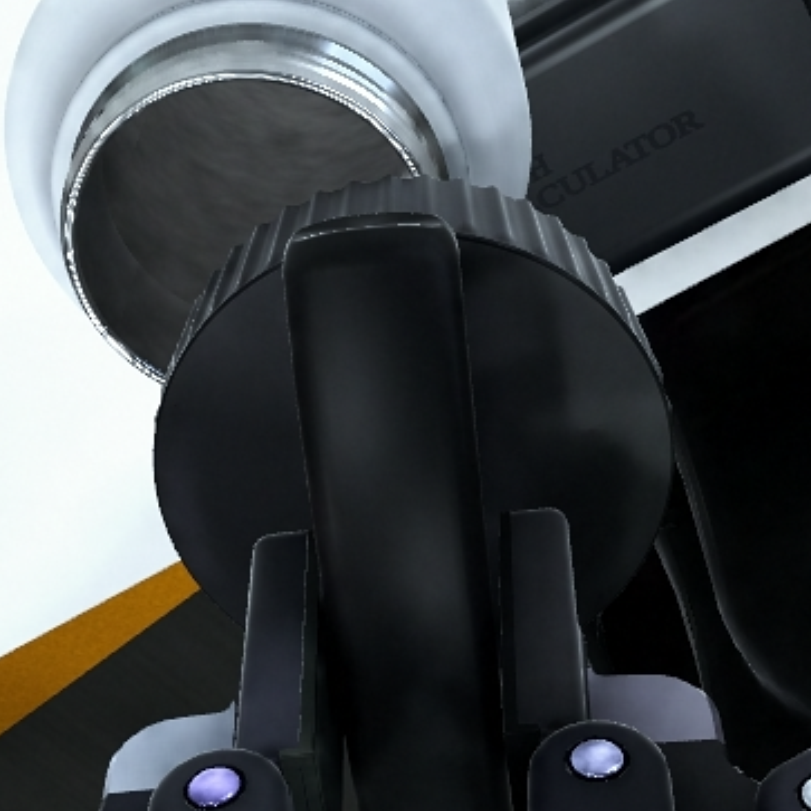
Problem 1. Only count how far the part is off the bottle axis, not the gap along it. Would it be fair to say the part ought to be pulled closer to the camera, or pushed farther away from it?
pulled
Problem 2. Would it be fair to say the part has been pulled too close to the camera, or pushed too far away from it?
pushed
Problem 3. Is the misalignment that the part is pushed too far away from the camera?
Yes
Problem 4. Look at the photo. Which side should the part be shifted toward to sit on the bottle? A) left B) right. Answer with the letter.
A
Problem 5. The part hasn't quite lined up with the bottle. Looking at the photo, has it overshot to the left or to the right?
It has overshot to the right.
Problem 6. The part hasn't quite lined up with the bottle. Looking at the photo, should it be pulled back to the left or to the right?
It should be pulled back to the left.
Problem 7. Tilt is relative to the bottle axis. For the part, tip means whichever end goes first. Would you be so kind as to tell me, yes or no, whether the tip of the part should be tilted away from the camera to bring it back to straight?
No
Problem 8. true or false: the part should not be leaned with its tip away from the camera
true
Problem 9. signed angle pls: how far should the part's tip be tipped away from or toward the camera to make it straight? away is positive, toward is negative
-4°
